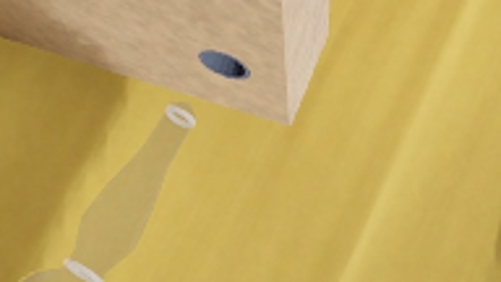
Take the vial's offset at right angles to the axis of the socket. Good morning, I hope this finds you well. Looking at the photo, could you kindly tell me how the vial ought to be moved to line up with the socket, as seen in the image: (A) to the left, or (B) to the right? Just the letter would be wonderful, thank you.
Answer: B
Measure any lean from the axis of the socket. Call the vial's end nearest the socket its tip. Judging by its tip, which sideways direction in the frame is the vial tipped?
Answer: Right
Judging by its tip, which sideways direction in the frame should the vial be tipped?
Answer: Left
